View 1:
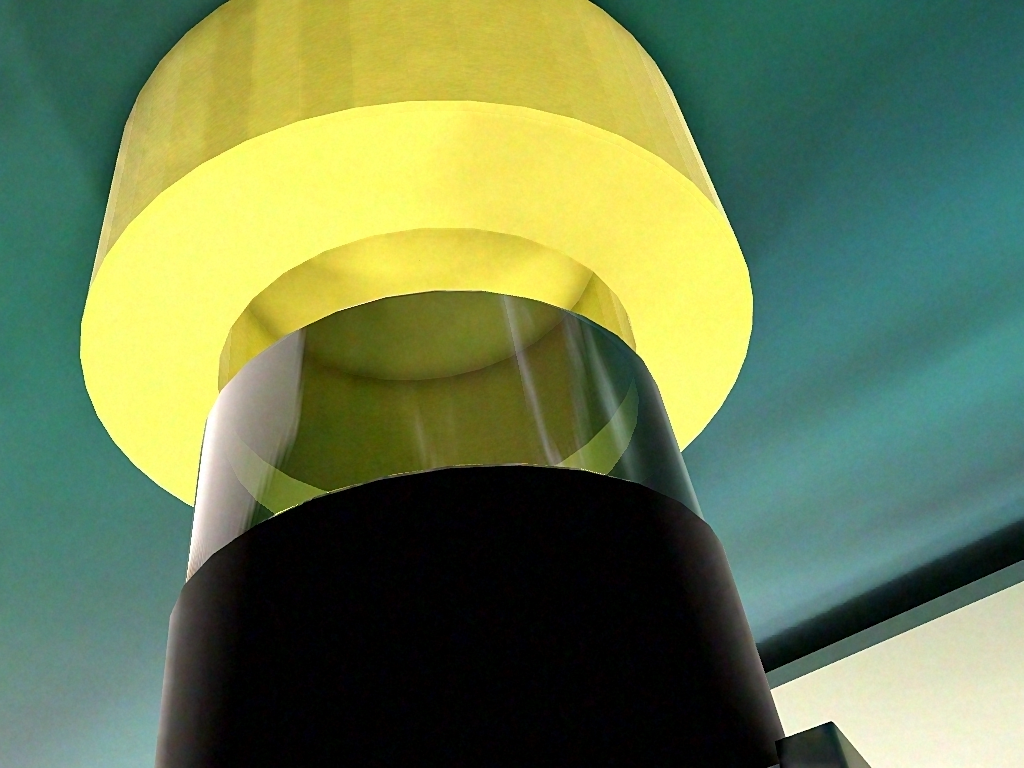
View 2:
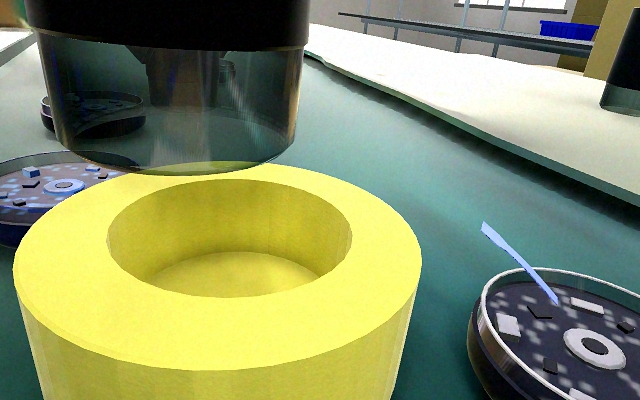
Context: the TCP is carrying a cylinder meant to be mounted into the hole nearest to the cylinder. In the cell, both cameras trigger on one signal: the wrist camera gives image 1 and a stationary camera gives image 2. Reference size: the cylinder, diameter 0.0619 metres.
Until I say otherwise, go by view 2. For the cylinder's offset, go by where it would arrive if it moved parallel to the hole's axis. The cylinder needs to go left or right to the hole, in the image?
Right

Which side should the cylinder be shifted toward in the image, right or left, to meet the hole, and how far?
Right, 13 mm

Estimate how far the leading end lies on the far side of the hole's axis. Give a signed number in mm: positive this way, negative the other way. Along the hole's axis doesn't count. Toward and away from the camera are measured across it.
8

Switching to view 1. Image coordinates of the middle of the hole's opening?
(433, 387)

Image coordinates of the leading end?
(437, 439)

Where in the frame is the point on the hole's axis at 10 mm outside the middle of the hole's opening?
(438, 437)

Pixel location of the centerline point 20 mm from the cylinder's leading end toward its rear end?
(452, 573)

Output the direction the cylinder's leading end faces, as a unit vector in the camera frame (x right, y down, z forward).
[-0.14, -0.75, 0.64]

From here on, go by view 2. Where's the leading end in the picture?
(185, 138)

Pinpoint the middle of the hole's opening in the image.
(236, 223)

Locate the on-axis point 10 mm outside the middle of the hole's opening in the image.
(236, 191)

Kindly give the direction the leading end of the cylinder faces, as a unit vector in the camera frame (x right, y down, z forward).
[-0.09, 0.91, 0.41]

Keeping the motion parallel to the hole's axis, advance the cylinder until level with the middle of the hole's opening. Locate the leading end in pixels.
(189, 211)

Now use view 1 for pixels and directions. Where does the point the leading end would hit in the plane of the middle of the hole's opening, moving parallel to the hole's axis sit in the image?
(424, 320)

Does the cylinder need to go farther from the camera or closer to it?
Farther from the camera, by 15 mm.

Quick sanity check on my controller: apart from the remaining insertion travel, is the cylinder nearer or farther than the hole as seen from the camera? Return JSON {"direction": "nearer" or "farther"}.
{"direction": "nearer"}
